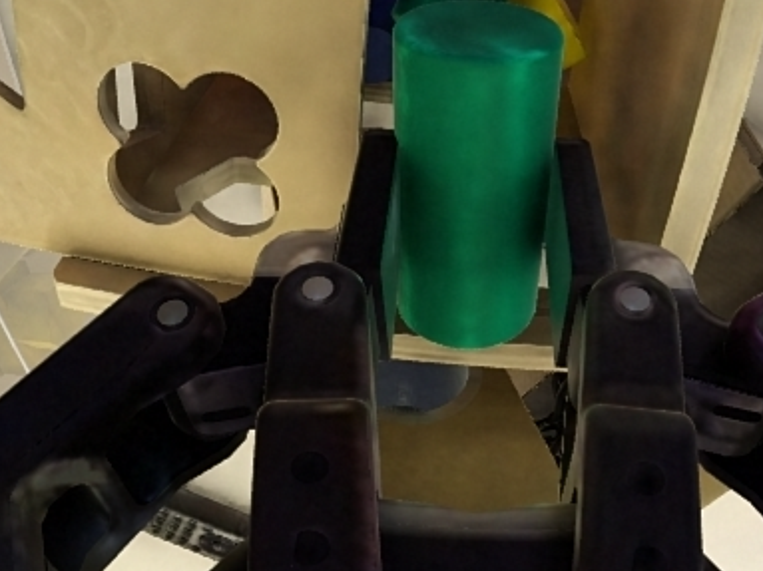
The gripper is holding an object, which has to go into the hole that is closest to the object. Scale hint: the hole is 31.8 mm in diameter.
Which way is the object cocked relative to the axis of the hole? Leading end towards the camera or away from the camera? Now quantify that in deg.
0°
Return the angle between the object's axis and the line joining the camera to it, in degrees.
48
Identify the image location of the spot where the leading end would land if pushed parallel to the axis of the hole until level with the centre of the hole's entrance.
(448, 417)
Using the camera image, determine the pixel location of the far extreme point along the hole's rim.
(414, 322)
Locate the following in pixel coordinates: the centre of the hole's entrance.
(407, 364)
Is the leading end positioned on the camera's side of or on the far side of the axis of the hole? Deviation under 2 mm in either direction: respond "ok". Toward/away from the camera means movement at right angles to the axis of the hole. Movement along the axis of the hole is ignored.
camera's side
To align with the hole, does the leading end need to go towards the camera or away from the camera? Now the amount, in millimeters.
16 mm away
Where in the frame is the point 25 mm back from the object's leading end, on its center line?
(470, 202)
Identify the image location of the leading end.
(466, 301)
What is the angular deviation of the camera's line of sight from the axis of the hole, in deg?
43
